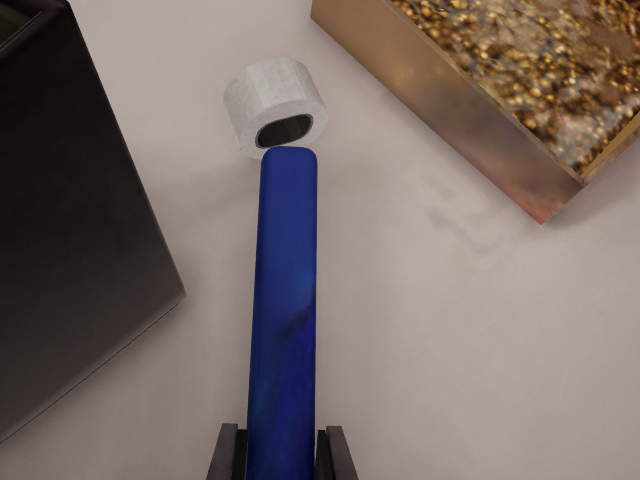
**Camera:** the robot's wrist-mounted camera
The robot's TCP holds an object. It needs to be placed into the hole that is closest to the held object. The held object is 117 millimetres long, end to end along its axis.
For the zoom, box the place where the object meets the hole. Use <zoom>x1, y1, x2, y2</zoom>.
<zoom>180, 60, 460, 340</zoom>
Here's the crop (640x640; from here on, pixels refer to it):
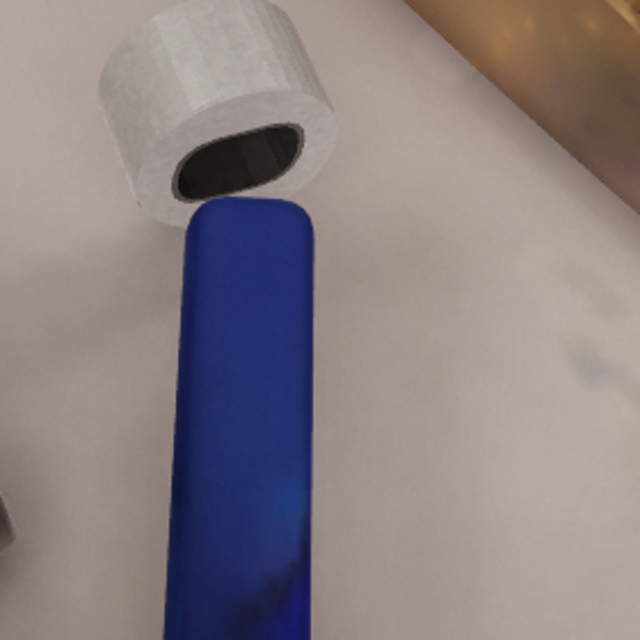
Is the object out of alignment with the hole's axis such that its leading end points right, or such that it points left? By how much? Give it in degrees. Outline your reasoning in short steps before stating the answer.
Leading end at (250, 205)
50 mm back along its center line: (239, 532)
If it were straight, that would be at (378, 506)
The difference has a component of 137.2 px left
At about 7.46 px/mm, that's 137.2 / 7.46 = 18.4 mm
Its tail end leans asin(18.4 / 50) = 22° that way, so its leading end points right
Answer: Right, 22 degrees
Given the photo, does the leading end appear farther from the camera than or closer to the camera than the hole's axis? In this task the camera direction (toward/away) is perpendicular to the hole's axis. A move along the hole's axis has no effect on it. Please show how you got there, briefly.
Leading end at (250, 205), hole at (238, 163)
Gap along the axis ≈ 9.4 mm
Pushed straight in, it lands at (229, 155)
Its miss has a component of 11.0 px closer to the camera
Scale that way ≈ 3.6 px/mm
Offset = 11.0 / 3.6 = 3.1 mm
Answer: Closer
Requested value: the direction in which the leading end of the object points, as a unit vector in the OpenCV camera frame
[0.01, -0.93, 0.36]
